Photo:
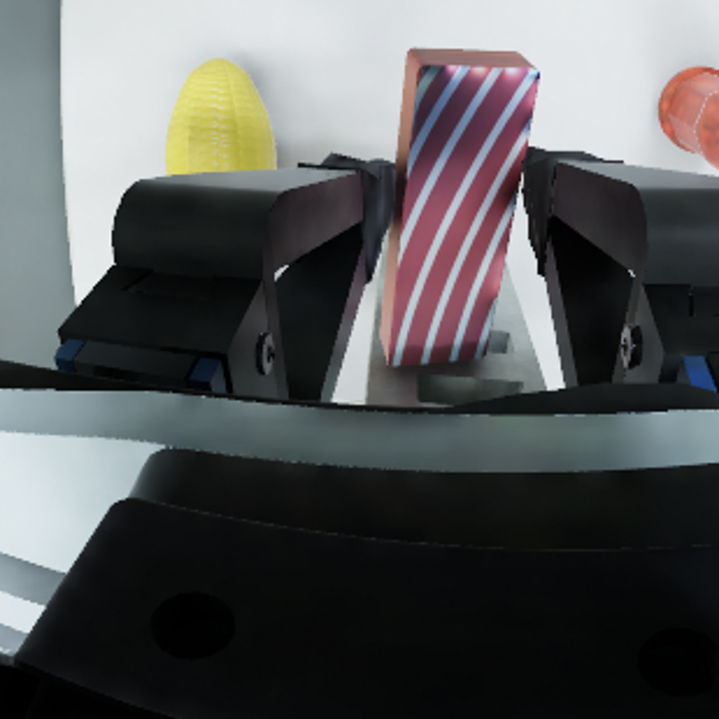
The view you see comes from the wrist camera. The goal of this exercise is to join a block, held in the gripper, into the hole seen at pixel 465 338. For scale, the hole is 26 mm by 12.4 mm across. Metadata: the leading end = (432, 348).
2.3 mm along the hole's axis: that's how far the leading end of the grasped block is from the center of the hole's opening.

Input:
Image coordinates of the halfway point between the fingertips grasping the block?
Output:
(459, 171)
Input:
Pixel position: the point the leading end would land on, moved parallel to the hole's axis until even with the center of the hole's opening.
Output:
(431, 356)
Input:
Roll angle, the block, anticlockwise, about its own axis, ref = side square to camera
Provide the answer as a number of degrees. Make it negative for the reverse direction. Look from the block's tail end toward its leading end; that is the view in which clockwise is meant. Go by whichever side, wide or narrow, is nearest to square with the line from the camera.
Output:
+19
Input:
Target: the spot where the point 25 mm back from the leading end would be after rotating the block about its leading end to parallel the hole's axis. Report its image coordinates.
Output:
(445, 258)
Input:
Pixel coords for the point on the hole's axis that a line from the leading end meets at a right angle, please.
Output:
(466, 331)
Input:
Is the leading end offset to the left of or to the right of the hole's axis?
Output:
left
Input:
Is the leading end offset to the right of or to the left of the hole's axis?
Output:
left
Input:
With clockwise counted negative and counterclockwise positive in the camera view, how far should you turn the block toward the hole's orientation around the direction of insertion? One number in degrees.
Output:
-14°
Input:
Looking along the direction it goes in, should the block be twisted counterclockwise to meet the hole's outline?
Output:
No.
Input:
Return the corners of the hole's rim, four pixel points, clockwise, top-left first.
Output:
(416, 323), (509, 331), (515, 354), (416, 345)
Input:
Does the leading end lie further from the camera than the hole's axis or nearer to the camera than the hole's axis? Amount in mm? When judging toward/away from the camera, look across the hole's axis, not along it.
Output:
11.9 mm nearer
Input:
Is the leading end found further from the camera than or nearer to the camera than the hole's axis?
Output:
nearer
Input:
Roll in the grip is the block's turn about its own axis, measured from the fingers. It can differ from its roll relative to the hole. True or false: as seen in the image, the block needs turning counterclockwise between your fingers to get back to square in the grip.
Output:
False
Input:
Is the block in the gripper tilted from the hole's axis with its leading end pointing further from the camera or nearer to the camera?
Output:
further
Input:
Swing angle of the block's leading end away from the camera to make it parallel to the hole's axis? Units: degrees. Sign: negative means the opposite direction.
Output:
-12
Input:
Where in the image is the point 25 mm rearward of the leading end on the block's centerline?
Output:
(443, 268)
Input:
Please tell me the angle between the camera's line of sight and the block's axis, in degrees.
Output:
48
